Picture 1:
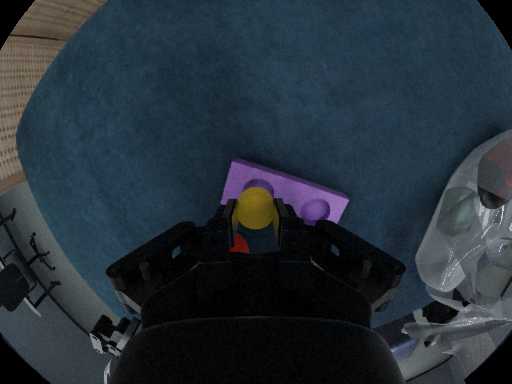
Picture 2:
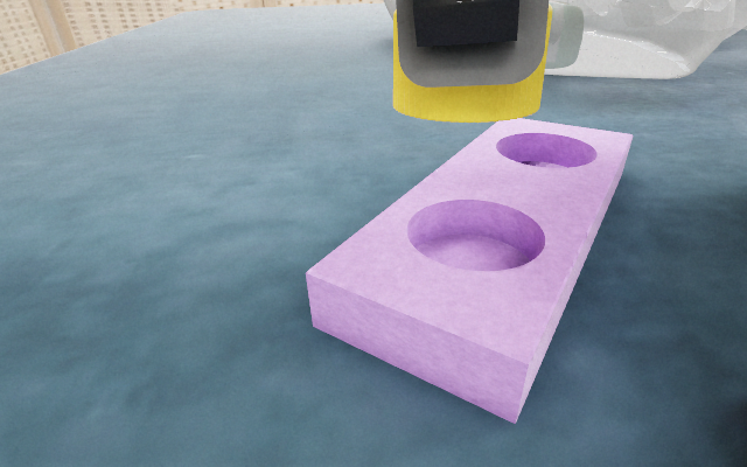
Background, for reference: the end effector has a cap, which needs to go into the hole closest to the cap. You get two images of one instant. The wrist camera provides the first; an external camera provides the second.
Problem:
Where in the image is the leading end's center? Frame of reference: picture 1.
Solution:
[255, 203]

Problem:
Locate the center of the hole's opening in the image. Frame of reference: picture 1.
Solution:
[258, 194]

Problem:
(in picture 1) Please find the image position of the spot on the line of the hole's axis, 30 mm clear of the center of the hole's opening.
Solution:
[255, 208]

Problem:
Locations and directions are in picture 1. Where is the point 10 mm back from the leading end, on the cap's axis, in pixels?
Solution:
[255, 208]

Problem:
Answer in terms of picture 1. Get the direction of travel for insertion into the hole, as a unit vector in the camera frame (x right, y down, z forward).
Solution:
[0.08, -0.39, 0.92]

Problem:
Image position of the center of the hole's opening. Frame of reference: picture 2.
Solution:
[474, 230]

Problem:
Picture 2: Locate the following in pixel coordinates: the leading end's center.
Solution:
[464, 105]

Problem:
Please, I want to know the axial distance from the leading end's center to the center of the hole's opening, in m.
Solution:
0.0297

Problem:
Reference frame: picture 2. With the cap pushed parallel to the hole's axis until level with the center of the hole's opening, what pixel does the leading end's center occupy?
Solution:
[454, 228]

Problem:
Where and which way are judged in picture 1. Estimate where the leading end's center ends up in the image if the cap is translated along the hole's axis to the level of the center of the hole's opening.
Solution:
[258, 189]

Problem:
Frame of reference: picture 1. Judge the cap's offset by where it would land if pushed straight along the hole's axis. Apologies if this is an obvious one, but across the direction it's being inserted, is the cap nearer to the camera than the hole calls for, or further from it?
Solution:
nearer

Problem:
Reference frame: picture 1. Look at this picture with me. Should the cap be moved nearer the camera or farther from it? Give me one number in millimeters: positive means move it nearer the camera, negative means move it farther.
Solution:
-4.6 mm

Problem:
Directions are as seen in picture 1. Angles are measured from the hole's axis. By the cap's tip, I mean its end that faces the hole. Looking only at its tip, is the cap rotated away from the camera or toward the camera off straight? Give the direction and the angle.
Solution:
Away from the camera, 2°

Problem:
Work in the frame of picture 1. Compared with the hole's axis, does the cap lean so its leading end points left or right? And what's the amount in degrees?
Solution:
4° left

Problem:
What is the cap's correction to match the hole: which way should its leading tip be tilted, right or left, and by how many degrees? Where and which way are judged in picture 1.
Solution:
Right, 4 degrees
